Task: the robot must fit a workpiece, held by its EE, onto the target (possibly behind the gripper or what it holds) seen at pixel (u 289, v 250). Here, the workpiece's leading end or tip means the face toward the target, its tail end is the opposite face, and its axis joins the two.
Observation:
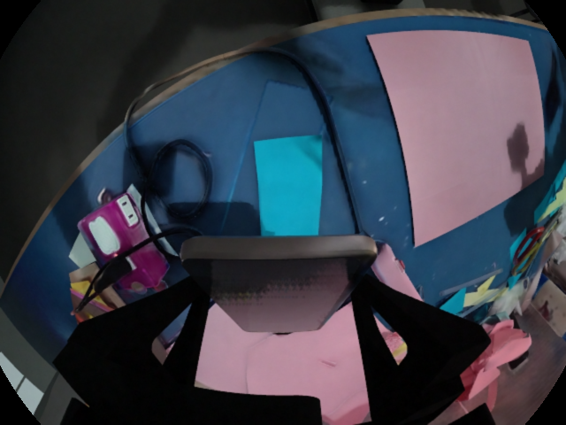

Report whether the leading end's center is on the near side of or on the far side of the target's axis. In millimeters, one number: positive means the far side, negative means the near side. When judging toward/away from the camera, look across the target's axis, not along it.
0.5
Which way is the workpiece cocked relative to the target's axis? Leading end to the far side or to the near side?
Near side
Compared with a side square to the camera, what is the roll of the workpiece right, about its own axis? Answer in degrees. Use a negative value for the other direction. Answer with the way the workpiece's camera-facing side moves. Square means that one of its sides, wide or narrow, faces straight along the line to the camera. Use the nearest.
0
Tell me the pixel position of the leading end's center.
(281, 302)
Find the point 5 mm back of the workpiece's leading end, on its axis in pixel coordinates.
(281, 309)
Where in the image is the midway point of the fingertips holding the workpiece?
(280, 279)
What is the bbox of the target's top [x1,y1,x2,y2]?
[254, 136, 323, 322]
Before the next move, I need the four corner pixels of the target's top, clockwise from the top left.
(254, 137), (323, 136), (311, 320), (266, 322)
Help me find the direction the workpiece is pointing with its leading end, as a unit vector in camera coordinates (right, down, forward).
[-0.02, -0.77, 0.64]
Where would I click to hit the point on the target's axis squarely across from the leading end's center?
(293, 301)
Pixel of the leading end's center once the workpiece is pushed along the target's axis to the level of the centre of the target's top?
(280, 251)
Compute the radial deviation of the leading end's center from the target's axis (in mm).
8.3 mm
